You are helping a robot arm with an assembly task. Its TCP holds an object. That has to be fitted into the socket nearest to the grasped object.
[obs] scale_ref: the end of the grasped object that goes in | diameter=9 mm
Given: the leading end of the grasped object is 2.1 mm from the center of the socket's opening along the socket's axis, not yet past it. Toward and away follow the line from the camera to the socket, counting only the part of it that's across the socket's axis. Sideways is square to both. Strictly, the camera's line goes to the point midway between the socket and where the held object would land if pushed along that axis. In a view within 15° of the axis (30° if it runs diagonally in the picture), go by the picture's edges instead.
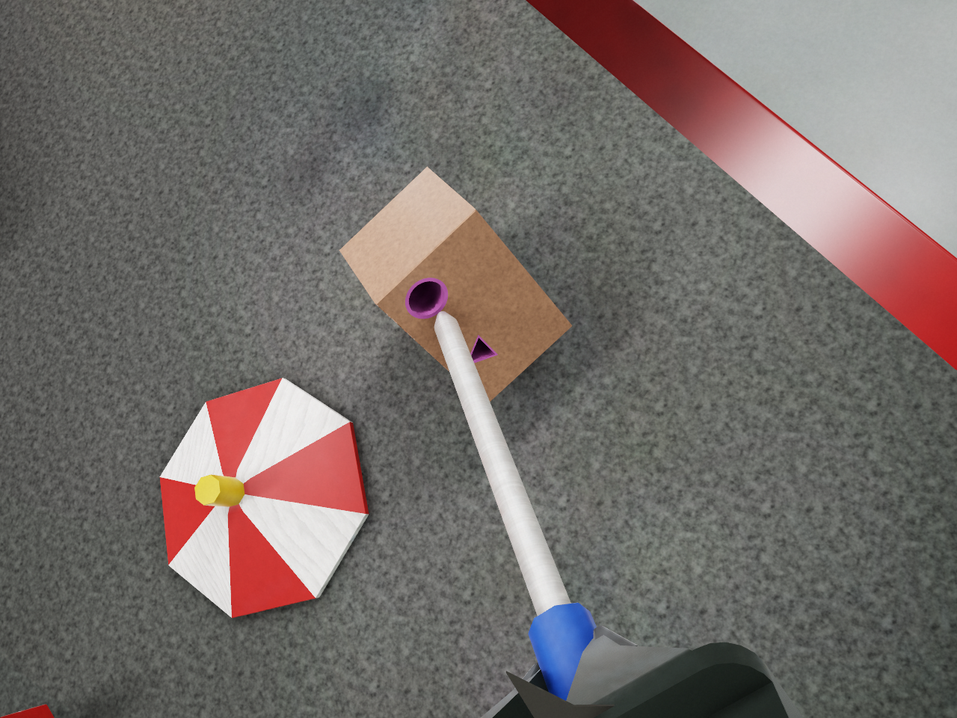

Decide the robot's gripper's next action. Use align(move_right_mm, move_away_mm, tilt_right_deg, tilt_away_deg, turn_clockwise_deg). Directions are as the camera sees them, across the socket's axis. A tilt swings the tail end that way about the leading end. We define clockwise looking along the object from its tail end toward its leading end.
align(-0.5, -8.7, 11, 0, 0)

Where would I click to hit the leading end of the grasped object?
[441, 315]

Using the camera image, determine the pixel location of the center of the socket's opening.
[426, 298]

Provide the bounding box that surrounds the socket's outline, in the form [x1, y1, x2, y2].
[408, 281, 444, 315]

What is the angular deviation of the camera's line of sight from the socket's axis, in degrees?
34.2

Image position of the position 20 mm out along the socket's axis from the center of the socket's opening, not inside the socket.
[446, 323]

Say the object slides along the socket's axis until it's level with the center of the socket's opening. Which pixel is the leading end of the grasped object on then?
[439, 312]

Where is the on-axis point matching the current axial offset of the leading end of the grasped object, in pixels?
[428, 301]

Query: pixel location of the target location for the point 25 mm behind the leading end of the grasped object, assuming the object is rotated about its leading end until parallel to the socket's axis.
[468, 347]
